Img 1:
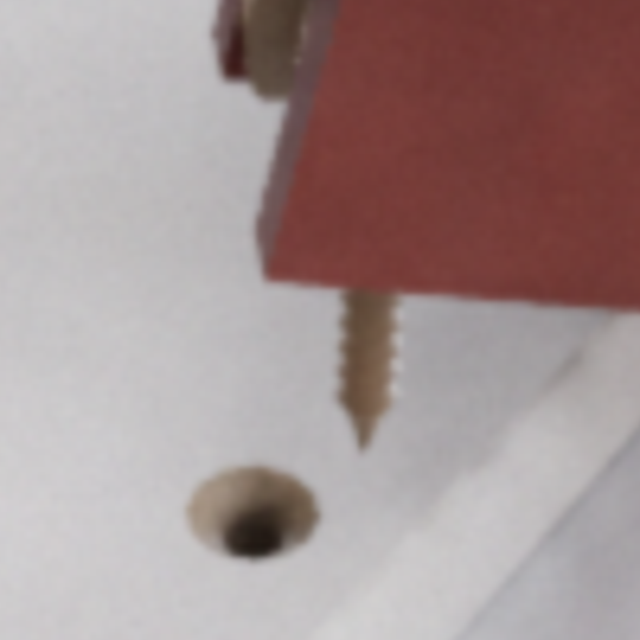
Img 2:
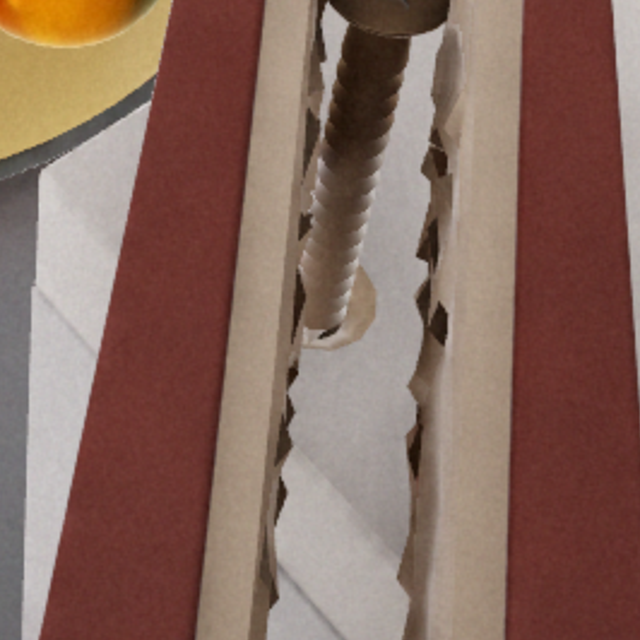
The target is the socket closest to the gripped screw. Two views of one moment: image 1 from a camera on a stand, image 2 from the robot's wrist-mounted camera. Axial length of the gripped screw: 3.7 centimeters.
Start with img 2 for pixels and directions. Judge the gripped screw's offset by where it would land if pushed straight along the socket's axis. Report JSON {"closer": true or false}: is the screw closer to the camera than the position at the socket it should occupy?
{"closer": true}

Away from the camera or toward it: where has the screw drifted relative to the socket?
Toward it

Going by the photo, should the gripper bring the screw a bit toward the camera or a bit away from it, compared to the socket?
A bit away from the camera, 6.2 mm.
